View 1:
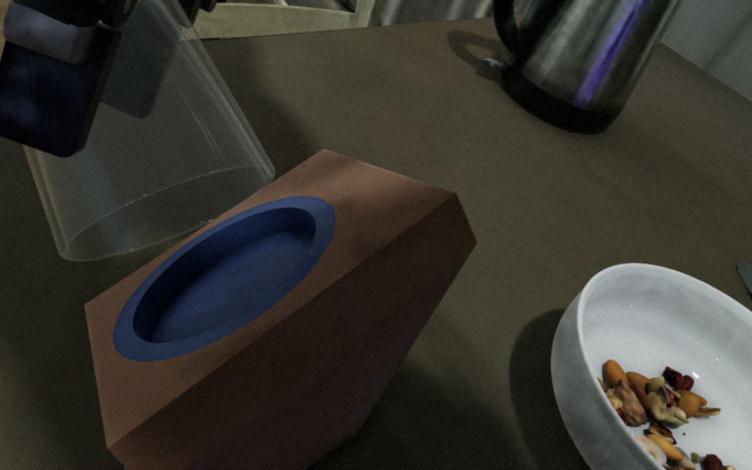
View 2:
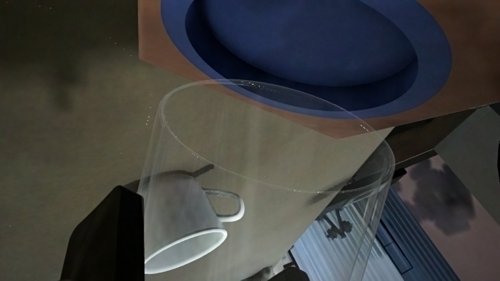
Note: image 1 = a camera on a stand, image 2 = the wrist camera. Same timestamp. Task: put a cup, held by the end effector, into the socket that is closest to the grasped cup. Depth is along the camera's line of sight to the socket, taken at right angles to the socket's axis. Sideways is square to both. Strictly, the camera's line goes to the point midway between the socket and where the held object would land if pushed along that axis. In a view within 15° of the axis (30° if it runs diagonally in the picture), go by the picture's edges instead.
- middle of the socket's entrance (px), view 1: (224, 267)
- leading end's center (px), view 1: (172, 207)
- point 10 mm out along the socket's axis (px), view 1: (210, 247)
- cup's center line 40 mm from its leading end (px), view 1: (121, 96)
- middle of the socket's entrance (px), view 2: (293, 63)
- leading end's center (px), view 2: (270, 150)
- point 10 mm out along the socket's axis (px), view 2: (285, 90)
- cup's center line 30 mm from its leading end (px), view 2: (245, 240)
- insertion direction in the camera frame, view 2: [0.28, -0.93, 0.23]
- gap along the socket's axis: 30.6 mm
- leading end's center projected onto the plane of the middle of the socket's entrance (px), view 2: (293, 68)
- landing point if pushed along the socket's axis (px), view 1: (218, 274)
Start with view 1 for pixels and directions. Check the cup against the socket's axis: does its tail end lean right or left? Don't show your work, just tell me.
right
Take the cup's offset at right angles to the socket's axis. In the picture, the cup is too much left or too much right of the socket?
Too much left
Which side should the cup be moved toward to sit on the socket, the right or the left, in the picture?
right
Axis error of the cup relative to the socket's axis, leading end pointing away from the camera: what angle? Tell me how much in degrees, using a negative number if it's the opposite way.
-3.0
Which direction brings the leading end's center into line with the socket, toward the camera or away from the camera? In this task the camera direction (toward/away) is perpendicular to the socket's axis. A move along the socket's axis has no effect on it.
away
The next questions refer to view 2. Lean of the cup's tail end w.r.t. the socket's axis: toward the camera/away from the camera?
toward
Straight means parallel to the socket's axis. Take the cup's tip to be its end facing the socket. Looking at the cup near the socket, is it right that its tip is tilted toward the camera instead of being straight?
No
